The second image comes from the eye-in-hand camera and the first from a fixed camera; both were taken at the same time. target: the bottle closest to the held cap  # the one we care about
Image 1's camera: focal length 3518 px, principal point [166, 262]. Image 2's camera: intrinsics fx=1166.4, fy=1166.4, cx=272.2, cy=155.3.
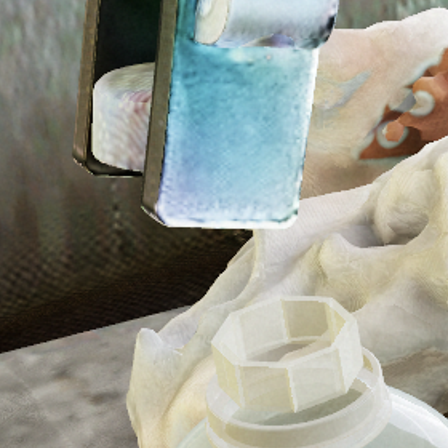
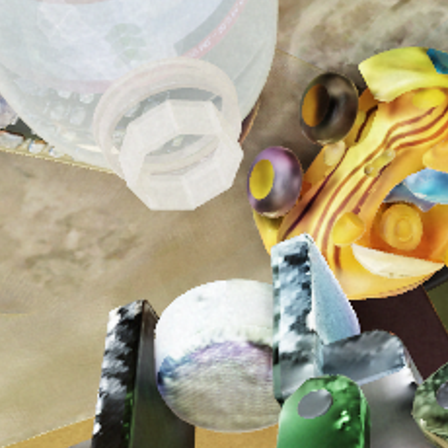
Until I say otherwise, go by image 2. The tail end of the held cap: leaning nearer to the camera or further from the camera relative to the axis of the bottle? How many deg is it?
10 degrees nearer

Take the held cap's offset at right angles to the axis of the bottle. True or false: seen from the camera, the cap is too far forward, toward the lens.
False

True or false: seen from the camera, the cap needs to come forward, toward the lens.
True

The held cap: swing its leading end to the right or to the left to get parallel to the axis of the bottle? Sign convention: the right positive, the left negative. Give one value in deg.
-12

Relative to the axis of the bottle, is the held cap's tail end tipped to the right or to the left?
Left
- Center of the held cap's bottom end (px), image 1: [186, 151]
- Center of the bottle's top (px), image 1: [283, 330]
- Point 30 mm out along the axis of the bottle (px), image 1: [251, 151]
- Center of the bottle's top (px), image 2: [186, 170]
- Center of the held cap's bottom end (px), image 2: [234, 336]
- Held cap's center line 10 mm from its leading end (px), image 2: [237, 381]
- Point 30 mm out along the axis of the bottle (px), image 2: [232, 296]
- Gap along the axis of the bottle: 31 mm
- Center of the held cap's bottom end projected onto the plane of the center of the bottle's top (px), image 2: [187, 205]
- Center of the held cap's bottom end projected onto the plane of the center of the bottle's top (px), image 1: [221, 337]

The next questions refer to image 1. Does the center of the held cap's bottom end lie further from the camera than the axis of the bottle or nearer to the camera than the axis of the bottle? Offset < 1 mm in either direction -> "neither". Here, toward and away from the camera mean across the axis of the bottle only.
Further

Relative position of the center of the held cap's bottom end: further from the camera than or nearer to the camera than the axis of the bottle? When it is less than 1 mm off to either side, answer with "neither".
Further
